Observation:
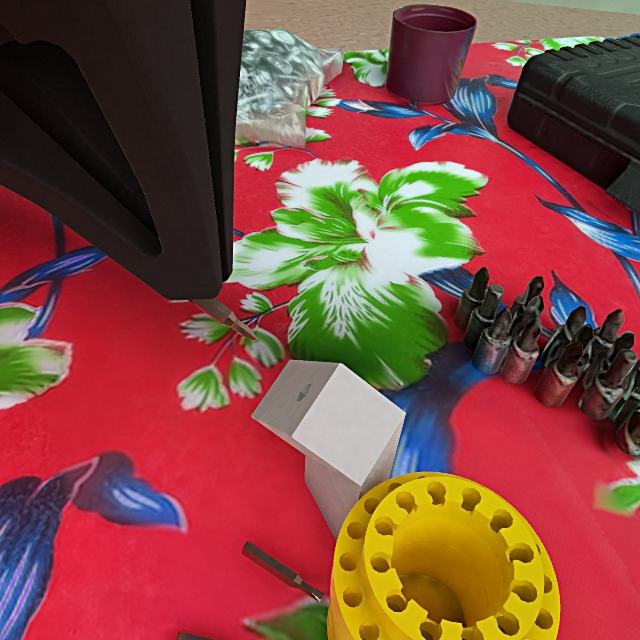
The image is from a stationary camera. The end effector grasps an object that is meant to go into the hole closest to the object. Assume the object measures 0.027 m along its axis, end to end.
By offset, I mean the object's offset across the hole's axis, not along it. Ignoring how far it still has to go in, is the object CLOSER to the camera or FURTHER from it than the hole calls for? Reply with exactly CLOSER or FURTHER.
CLOSER
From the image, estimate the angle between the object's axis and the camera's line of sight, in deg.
79
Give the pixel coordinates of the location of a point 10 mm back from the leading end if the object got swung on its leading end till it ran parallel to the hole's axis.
[223, 314]
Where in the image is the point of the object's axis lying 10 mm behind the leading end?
[223, 315]
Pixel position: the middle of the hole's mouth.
[304, 392]
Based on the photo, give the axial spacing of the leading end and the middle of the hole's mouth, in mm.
18.8
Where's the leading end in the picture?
[256, 339]
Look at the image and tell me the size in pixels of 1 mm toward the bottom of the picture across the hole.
3.9
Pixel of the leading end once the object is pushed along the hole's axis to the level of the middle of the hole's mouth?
[314, 383]
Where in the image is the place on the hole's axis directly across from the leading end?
[245, 349]
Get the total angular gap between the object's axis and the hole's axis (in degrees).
0
